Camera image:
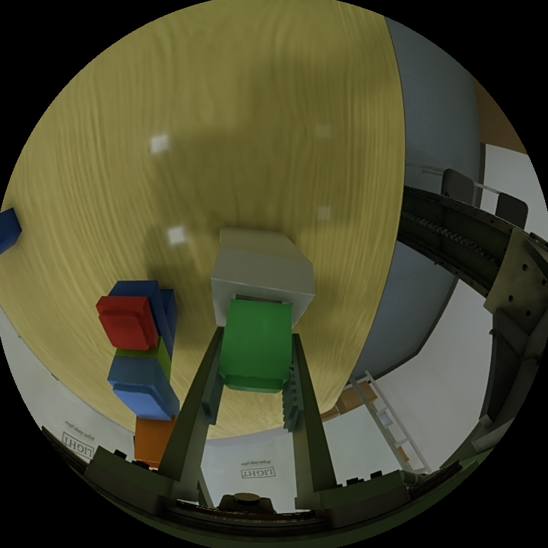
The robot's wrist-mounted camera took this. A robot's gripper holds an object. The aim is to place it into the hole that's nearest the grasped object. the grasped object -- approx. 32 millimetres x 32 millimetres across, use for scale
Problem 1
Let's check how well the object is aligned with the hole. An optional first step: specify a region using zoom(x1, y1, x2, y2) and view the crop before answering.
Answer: zoom(190, 240, 350, 400)
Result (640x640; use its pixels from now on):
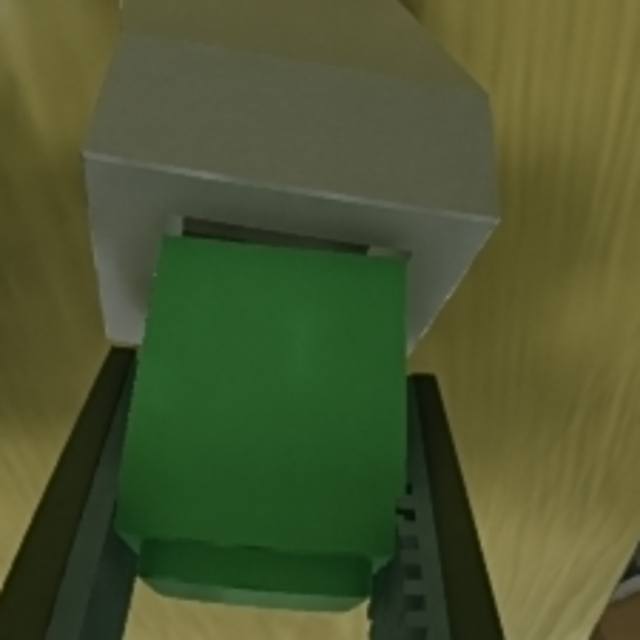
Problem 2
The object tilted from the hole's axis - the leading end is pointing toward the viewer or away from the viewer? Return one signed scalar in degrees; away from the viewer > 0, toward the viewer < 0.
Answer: 0
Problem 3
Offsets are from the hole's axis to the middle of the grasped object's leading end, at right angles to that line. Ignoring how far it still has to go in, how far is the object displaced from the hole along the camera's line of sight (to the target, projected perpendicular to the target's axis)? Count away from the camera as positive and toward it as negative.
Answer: -3.1 mm
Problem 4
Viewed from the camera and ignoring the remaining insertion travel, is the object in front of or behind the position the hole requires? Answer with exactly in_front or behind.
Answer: in_front
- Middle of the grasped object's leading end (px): (279, 301)
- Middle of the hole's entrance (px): (275, 291)
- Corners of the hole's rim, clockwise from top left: (165, 213), (413, 251), (360, 350), (164, 321)
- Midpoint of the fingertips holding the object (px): (268, 430)
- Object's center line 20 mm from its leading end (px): (267, 431)
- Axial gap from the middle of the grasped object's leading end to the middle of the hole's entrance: 0.33 cm
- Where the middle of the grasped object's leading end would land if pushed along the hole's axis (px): (281, 282)
